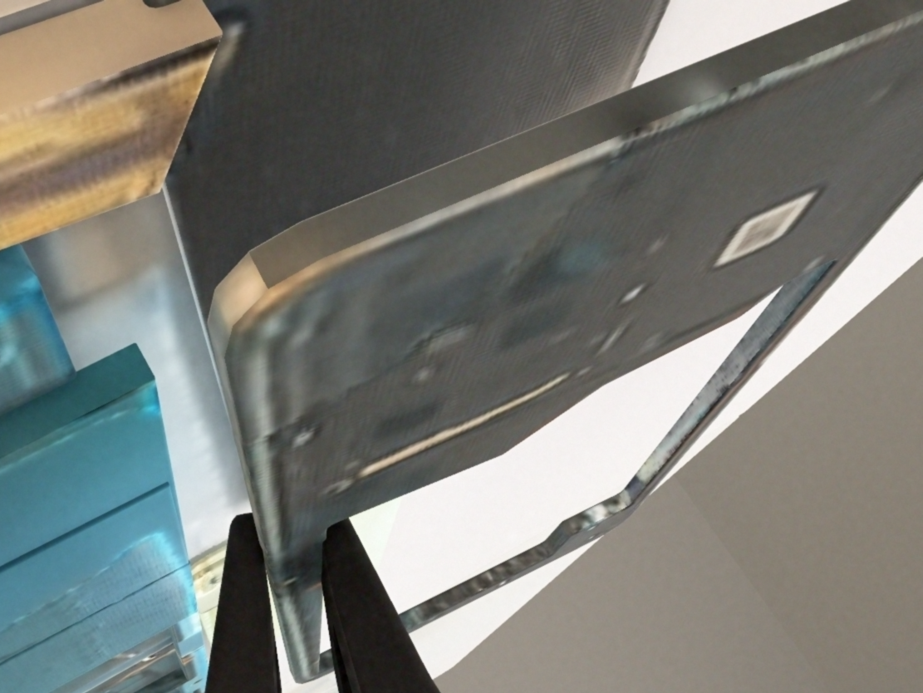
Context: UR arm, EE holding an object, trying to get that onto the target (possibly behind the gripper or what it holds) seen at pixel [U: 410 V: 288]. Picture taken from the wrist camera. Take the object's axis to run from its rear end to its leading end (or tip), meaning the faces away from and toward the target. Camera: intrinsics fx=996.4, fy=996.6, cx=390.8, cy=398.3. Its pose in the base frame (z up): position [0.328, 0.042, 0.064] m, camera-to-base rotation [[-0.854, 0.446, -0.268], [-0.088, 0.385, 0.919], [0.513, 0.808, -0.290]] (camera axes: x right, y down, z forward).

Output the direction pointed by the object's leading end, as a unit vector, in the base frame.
[-0.07, 0.05, -1.00]
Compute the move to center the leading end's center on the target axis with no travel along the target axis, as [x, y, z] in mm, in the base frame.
[-0.9, 2.8, 0.0]
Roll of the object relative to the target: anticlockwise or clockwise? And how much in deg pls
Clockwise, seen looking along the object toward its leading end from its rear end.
0.5° clockwise
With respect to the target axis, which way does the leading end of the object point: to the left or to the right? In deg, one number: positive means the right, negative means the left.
2.9
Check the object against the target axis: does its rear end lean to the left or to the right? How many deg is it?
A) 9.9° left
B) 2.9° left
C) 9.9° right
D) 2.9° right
B
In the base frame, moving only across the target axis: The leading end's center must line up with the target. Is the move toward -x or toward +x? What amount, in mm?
1 mm -x
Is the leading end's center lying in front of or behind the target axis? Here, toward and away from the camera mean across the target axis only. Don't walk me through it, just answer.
In front
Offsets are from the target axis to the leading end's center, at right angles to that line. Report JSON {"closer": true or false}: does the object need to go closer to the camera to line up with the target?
{"closer": false}
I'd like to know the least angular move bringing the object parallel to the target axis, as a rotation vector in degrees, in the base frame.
[-3, -4, 0]
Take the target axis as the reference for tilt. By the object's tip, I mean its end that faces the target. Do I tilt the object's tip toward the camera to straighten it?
Yes.
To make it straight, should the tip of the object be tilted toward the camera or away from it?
The tip should be tilted 3.9° toward the camera.
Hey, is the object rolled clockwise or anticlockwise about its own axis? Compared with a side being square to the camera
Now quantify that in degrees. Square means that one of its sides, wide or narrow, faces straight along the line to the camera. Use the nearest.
19.5° clockwise
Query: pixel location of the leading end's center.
[523, 455]
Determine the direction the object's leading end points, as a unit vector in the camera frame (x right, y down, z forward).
[-0.45, -0.82, 0.35]
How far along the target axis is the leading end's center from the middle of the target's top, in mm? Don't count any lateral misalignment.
34 mm
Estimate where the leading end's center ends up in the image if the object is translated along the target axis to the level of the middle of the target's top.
[407, 282]
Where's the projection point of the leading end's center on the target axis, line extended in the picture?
[524, 458]
